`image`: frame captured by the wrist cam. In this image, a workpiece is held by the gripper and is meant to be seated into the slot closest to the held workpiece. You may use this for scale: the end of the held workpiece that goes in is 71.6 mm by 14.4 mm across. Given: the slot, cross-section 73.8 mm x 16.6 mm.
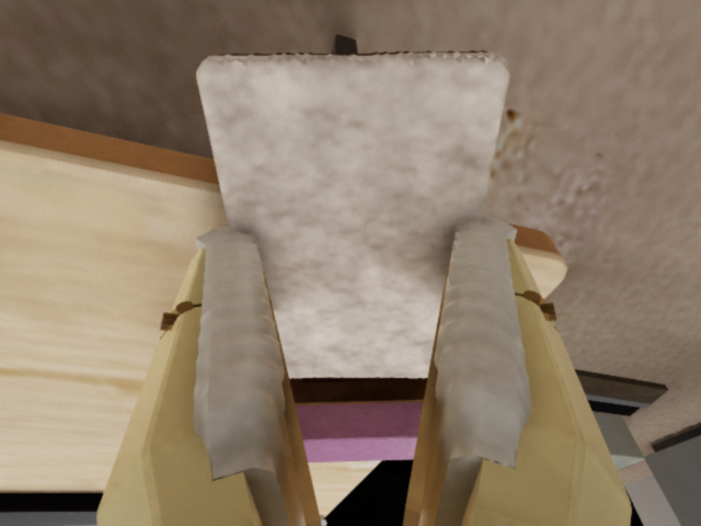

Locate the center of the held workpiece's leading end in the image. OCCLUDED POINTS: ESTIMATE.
(356, 367)
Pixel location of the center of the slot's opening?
(341, 381)
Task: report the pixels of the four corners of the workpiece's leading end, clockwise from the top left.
(271, 355), (441, 353), (449, 380), (264, 382)
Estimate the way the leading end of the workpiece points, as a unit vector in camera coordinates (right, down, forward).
[0.02, 0.84, 0.54]
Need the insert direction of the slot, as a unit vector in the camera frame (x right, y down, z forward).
[0.02, 0.71, 0.71]
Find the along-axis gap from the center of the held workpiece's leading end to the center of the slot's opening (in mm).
5 mm
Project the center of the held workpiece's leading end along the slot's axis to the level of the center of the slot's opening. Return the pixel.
(356, 373)
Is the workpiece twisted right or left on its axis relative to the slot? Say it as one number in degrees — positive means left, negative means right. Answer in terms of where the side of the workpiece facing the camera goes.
1
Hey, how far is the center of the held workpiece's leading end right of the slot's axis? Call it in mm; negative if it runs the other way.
6
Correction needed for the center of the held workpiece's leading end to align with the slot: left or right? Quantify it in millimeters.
Left, 6 mm
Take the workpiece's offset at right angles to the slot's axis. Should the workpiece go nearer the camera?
Yes
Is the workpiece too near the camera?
No
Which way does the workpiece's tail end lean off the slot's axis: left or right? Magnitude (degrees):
Right, 1°
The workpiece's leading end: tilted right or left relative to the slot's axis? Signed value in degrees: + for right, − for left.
-1
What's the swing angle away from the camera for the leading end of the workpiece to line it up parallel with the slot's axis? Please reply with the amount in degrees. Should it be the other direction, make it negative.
12
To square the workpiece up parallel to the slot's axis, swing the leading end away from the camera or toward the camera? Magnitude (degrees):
Away, 12°
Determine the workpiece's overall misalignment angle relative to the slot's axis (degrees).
12°
